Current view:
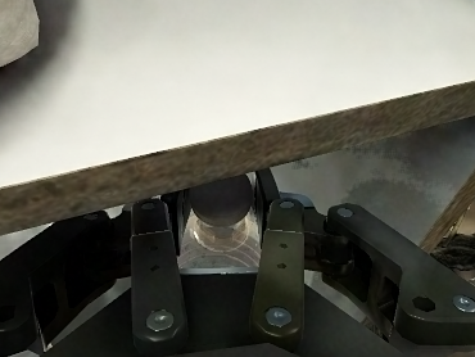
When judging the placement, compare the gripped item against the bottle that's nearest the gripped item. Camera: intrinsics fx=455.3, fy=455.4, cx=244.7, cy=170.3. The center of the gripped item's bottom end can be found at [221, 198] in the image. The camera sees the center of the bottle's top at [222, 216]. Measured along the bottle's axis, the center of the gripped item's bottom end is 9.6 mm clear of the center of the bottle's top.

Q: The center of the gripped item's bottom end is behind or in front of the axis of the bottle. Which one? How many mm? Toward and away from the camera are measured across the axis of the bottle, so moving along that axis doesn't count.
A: 2.6 mm behind
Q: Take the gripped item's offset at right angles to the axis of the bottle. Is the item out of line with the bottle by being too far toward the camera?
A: No
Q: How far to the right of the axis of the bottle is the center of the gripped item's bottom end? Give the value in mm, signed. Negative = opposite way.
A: -1.2
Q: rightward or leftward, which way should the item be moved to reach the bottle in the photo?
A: rightward
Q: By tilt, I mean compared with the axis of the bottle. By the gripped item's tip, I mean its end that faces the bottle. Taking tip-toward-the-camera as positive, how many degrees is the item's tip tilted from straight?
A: -14 degrees
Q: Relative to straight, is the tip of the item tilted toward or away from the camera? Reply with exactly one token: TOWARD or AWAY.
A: AWAY
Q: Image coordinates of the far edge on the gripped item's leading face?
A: [223, 170]
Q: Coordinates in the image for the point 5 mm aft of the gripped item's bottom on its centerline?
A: [221, 193]
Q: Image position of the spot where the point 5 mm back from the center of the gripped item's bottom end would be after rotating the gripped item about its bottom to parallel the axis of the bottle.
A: [221, 191]
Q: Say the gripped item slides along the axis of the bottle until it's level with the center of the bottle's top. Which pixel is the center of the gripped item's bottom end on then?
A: [220, 211]
